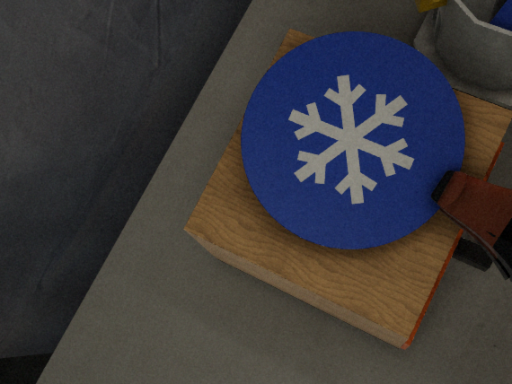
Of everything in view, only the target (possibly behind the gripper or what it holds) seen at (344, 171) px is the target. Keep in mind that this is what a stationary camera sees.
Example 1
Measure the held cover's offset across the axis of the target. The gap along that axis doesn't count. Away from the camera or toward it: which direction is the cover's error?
Away from the camera.
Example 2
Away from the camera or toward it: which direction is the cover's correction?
Toward the camera.
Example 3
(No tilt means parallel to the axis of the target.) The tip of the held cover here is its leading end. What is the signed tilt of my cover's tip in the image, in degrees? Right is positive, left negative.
-2°
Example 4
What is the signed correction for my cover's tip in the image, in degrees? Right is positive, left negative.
2°
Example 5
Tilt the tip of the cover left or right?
Right
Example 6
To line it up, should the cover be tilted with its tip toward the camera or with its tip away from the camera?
Tilt it 10° with its tip toward the camera.
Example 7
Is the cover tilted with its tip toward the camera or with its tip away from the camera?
It's tilted 10° with its tip away from the camera.
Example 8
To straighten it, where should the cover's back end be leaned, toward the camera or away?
It should be leaned away from the camera.
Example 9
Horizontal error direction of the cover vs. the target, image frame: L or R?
R
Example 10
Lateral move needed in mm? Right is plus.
-5.0 mm
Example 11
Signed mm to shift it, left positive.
5.0 mm
